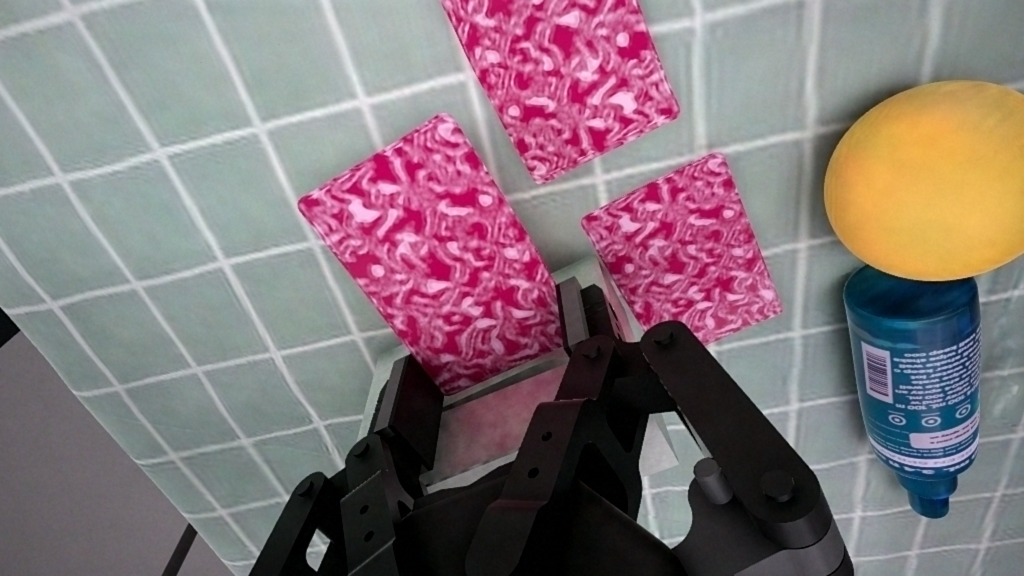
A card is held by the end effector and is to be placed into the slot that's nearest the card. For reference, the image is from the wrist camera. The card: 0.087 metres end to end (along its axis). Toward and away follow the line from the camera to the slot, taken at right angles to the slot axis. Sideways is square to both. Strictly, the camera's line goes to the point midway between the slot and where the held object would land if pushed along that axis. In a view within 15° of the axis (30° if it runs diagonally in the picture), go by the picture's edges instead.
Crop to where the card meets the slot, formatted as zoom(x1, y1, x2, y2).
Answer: zoom(250, 90, 670, 510)
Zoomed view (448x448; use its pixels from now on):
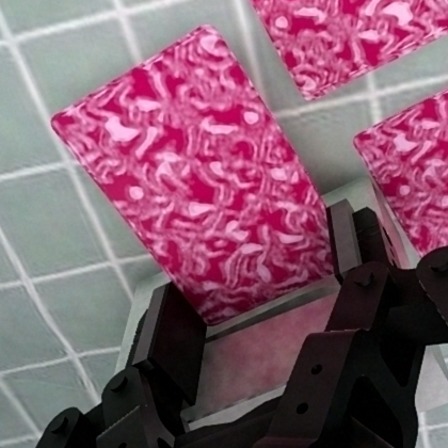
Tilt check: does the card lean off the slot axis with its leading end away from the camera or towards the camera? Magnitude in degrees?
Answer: towards, 3.4 degrees
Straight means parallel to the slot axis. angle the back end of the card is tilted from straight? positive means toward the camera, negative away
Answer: -3.4°
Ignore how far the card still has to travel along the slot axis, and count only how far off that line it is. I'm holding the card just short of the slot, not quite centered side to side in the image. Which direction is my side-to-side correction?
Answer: Leftward.
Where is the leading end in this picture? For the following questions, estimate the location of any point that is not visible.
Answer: (282, 296)
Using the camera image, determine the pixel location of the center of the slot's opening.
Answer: (254, 319)
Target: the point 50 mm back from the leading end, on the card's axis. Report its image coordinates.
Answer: (200, 178)
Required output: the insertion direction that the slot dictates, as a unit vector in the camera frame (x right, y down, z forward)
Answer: [0.48, 0.73, 0.49]
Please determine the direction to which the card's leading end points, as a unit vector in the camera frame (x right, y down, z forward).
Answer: [0.48, 0.76, 0.43]
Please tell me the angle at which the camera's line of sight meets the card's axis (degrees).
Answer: 57.3 degrees
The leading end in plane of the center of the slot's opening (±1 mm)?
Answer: yes
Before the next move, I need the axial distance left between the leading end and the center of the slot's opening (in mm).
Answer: 0.3 mm
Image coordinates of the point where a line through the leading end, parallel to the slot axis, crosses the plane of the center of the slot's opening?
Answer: (282, 297)
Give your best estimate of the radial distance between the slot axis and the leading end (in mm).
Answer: 11.6 mm
